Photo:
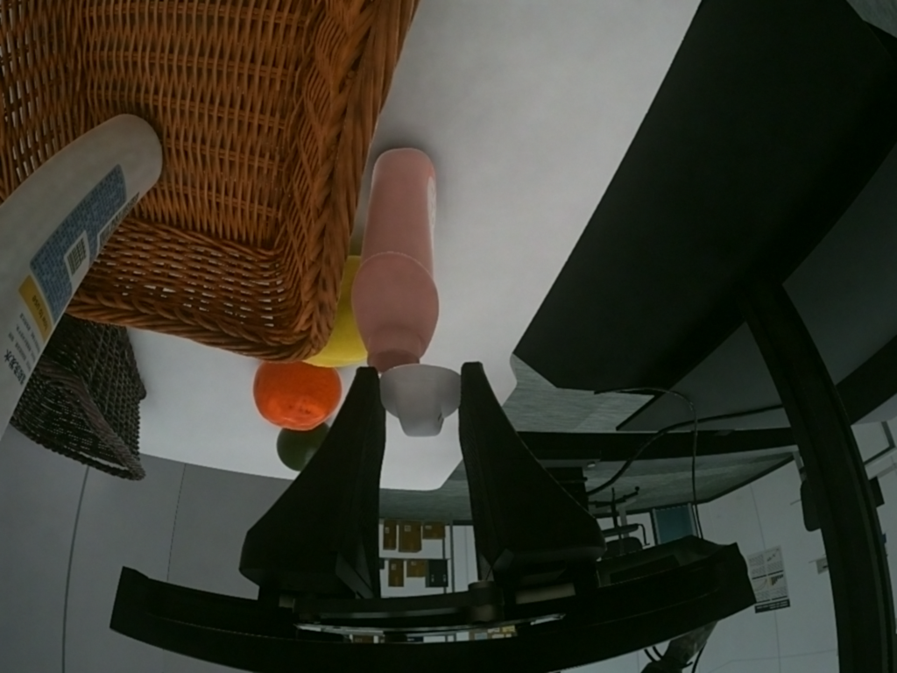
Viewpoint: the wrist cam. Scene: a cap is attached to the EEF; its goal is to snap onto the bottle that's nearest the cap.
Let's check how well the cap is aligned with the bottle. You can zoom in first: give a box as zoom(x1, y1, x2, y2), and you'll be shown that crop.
zoom(320, 310, 510, 500)
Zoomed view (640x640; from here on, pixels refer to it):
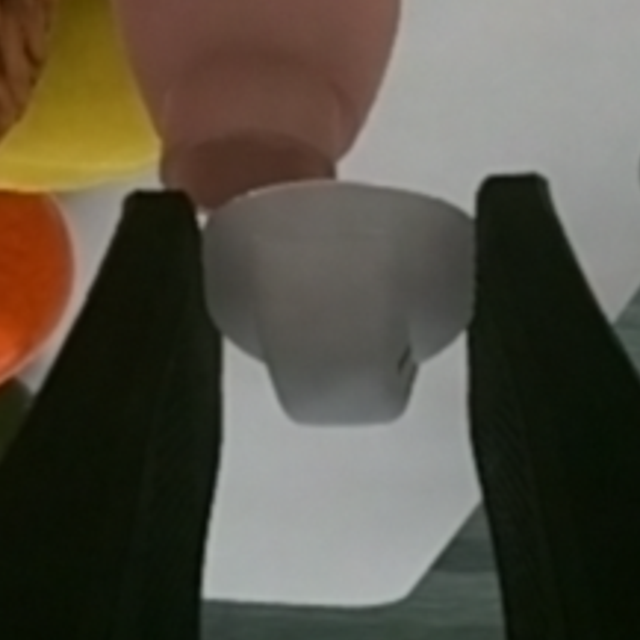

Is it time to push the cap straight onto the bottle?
No. Tilt the cap's tail end 8.2° closer to the camera, pivoting on its leading end. Move the cap 9.8 mm left and 3.1 mm farther from the camera. Then push it straight on.

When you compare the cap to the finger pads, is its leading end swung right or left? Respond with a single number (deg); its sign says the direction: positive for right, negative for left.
2.4

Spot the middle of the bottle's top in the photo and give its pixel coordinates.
[248, 178]

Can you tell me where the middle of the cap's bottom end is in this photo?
[341, 233]

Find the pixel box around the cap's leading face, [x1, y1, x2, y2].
[201, 175, 481, 281]

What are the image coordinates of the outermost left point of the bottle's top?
[157, 175]

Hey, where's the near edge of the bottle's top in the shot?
[247, 127]

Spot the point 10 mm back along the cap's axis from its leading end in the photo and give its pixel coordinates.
[340, 328]

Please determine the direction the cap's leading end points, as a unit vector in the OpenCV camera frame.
[-0.02, -0.88, 0.47]

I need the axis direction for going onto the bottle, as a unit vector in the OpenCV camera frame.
[-0.03, -0.81, 0.59]

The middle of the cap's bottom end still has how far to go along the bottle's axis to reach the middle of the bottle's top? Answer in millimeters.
8.1 mm

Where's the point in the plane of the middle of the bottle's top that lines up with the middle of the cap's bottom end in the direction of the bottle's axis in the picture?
[342, 166]
